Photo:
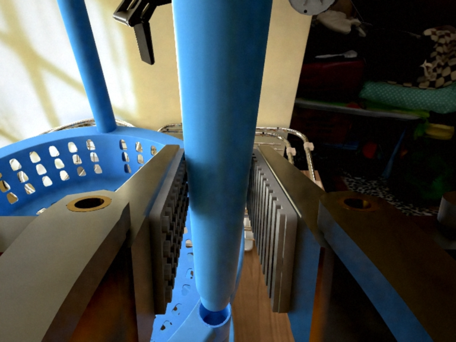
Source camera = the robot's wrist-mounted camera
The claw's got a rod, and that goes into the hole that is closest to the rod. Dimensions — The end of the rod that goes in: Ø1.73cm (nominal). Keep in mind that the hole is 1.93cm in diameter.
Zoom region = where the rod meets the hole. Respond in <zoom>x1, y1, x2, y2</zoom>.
<zoom>100, 182, 260, 342</zoom>
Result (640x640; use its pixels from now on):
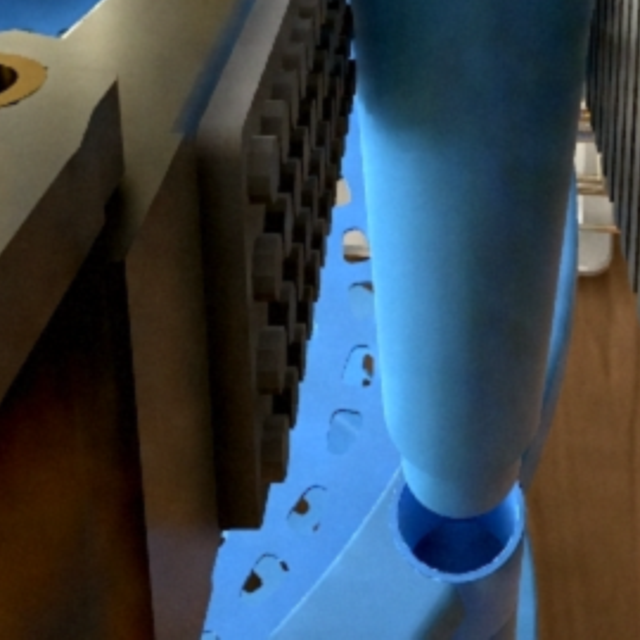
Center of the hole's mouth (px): (457,511)
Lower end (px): (461,458)
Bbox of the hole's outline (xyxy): [398, 454, 516, 573]
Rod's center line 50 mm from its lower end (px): (465,283)
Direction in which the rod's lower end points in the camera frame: [-0.04, 0.70, 0.72]
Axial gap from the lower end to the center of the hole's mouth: 30.5 mm
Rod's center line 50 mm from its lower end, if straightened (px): (459,261)
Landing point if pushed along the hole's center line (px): (462,546)
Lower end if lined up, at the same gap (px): (456,421)
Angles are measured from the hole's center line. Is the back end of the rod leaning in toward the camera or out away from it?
toward
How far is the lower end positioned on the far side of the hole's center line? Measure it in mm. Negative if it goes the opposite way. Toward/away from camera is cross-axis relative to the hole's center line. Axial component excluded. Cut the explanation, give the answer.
-5.7
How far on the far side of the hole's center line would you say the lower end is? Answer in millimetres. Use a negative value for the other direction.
-5.7
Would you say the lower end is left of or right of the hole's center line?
Right
